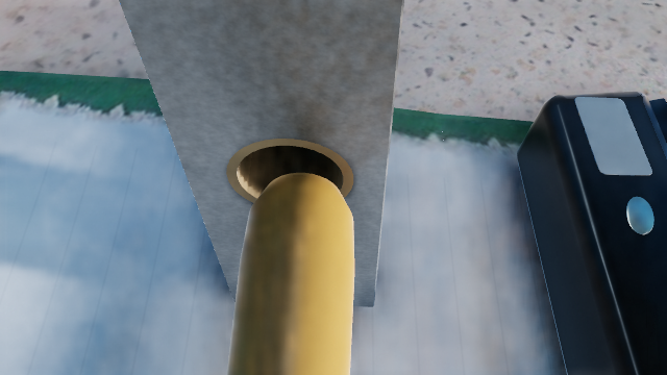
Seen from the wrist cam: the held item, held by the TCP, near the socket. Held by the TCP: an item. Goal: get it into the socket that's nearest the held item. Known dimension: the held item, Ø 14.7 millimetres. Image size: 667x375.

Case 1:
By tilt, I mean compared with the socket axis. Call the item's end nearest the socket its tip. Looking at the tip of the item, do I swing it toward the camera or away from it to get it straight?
Toward

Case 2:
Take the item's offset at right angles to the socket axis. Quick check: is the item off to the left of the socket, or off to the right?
It's off to the right.

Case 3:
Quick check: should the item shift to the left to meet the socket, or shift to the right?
It should shift to the left.

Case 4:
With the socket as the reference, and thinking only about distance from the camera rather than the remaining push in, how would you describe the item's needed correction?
Further from the camera

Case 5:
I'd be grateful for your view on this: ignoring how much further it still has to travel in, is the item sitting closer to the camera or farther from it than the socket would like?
closer
